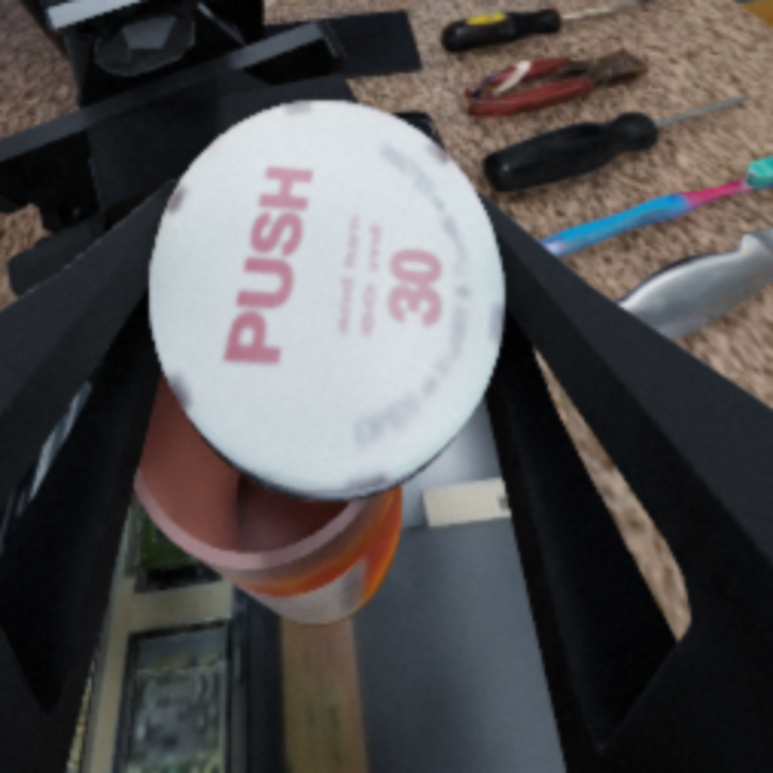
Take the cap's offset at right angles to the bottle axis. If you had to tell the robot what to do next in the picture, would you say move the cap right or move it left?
I'd say move it left.
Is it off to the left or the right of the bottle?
right
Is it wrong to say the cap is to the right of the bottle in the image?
No
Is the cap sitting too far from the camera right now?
Yes
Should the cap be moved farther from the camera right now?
No
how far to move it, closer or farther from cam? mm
closer, 5.9 mm
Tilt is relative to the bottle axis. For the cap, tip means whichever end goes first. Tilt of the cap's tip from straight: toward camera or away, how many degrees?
Away, 13.4°
